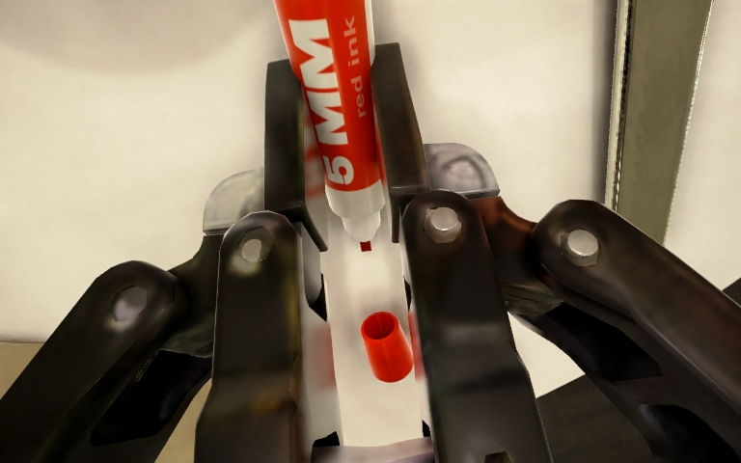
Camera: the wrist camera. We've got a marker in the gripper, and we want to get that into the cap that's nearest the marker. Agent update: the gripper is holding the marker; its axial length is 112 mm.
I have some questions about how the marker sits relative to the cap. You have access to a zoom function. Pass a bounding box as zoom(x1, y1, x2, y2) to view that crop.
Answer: zoom(290, 150, 560, 420)
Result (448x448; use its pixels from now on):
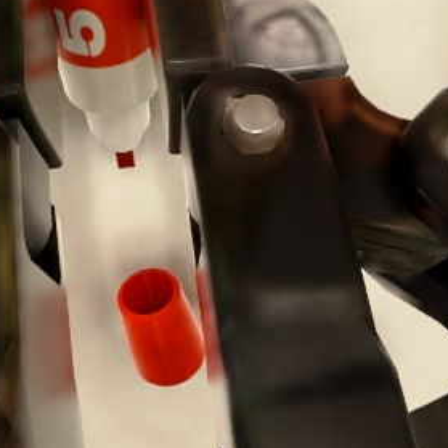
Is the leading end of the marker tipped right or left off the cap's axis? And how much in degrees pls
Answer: 5 deg left
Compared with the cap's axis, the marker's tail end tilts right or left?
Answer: right
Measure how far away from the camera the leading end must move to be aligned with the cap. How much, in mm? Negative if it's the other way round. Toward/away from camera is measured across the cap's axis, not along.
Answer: -1.2
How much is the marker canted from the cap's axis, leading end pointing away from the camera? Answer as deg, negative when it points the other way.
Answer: 14
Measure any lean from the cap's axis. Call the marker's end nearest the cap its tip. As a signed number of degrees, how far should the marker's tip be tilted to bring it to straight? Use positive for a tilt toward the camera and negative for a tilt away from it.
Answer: +14°
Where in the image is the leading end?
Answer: (126, 161)
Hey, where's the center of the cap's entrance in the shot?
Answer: (147, 292)
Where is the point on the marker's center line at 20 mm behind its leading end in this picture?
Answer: (113, 86)
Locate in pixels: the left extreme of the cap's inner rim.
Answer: (122, 301)
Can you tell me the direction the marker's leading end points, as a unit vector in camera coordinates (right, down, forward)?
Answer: [0.10, 0.67, 0.73]
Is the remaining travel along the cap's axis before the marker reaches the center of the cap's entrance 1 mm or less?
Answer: no
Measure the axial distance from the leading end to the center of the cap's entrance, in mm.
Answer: 35.8
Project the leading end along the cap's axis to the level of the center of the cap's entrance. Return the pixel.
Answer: (165, 281)
